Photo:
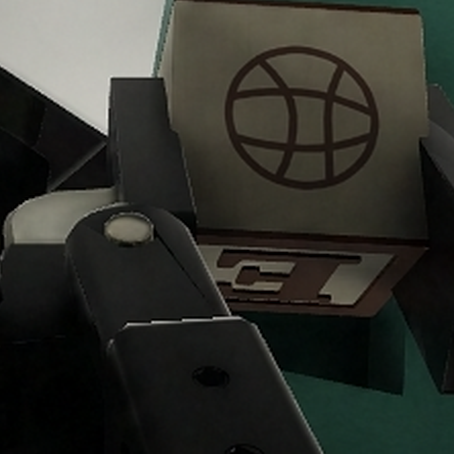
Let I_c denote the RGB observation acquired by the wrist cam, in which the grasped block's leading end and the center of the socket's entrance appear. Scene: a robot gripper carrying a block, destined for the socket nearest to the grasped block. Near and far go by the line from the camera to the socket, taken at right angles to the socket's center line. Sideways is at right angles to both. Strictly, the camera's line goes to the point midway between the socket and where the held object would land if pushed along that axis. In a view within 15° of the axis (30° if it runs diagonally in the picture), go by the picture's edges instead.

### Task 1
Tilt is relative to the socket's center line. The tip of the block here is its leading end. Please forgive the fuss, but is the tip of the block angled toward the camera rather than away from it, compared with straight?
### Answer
No

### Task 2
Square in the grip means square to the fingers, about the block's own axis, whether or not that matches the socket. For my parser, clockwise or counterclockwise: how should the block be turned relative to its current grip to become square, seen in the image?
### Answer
counterclockwise

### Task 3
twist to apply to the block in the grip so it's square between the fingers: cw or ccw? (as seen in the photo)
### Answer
ccw

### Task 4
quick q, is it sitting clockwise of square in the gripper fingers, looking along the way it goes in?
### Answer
yes

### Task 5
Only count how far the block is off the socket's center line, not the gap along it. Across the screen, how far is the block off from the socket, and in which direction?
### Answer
9 mm to the left

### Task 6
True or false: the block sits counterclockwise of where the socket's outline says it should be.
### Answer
True.
